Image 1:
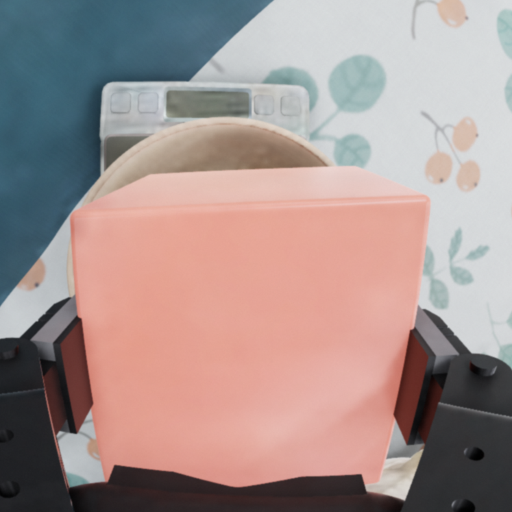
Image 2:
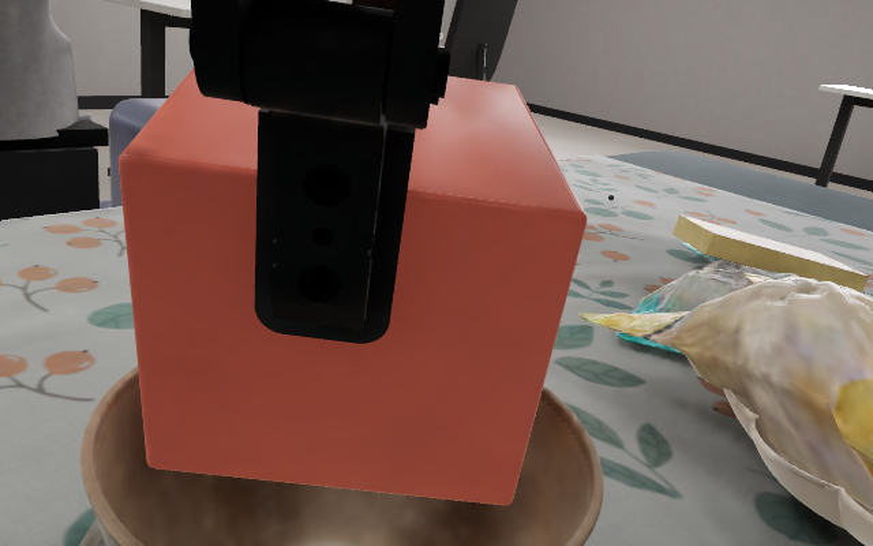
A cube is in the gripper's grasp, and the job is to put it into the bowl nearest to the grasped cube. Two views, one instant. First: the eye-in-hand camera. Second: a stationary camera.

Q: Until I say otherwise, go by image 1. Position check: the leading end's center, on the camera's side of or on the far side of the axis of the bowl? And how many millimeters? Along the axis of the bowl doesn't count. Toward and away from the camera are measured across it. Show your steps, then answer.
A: Image 1: leading end at (248, 274), bowl at (223, 280)
Image 2: leading end at (341, 377), bowl at (354, 424)
Let g be the gap along the axis, d the offset away from image 1's camera, and s the offset to the right in image 1
s ≈ 9.2 mm
In image 1 it looks 0.5 mm out along the axis: 0.36 g + 0.93 d - 0.07 s = 0.5
In image 2 it looks 10.9 mm out along the axis: 0.84 g + 0.17 d + 0.52 s = 10.9
Solving: g = 7.6 mm, d = -1.7 mm
Answer: 1.7 mm to the camera's side
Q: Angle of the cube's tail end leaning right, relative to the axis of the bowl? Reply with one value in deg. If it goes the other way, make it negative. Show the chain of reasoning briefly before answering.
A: Leading end at (248, 274)
50 mm back along its center line: (245, 340)
If it were straight, that would be at (280, 340)
The difference has a component of 32.6 px left
At about 4.08 px/mm, that's 32.6 / 4.08 = 8.0 mm
Its tail end leans asin(8.0 / 50) = 9° that way, so its leading end points right
Answer: -9
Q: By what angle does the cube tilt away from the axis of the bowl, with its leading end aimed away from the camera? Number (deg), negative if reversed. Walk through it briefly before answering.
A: Leading end at (248, 274)
50 mm back along its center line: (245, 340)
If it were straight, that would be at (280, 340)
The difference has a component of 11.0 px towards the camera
At about 3.49 px/mm, that's 11.0 / 3.49 = 3.2 mm
Its tail end leans asin(3.2 / 50) = 4° that way, so its leading end points away from the camera
Answer: 4
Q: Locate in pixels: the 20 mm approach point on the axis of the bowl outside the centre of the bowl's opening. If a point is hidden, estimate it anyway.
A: (229, 301)
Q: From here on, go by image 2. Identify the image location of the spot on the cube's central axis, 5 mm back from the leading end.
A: (342, 361)
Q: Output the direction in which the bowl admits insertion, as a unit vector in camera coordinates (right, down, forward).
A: [-0.13, 0.93, 0.35]
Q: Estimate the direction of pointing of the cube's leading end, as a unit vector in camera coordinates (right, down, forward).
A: [-0.13, 0.85, 0.50]
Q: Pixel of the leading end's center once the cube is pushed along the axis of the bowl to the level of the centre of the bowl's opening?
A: (338, 404)
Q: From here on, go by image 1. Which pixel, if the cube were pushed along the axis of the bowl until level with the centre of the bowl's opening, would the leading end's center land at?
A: (245, 267)
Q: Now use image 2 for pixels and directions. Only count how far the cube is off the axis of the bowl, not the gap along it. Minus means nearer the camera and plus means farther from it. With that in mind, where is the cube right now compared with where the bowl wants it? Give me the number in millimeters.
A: +8.3 mm
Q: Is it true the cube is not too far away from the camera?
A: No
